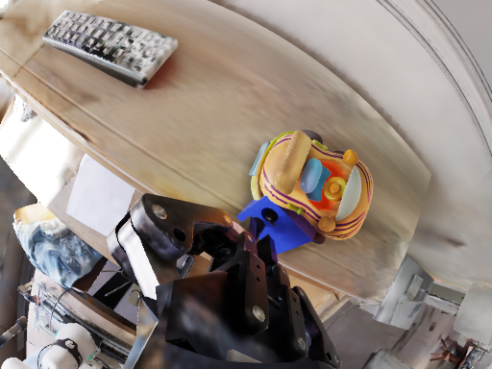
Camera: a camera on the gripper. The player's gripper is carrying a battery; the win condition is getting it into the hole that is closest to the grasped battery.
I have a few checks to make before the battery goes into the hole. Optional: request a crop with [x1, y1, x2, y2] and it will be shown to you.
[220, 160, 320, 260]
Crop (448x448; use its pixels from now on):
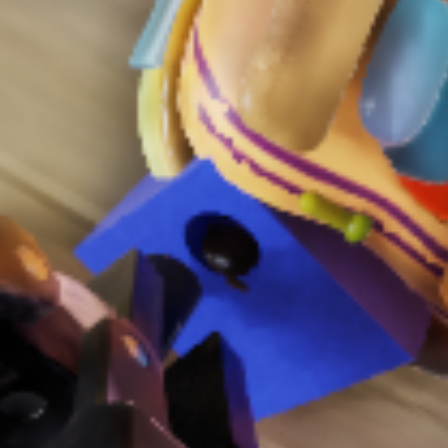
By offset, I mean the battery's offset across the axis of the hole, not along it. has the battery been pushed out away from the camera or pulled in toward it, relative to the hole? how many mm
pushed out away from the camera, 6.3 mm
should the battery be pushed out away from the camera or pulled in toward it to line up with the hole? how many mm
pulled in toward the camera, 6.3 mm
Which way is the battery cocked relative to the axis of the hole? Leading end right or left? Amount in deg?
0°
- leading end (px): (169, 280)
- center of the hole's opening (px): (221, 245)
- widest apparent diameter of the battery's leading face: 74 px
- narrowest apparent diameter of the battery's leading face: 47 px
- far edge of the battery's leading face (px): (157, 300)
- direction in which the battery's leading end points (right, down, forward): [0.46, -0.53, 0.71]
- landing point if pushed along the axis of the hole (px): (189, 250)
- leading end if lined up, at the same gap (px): (202, 276)
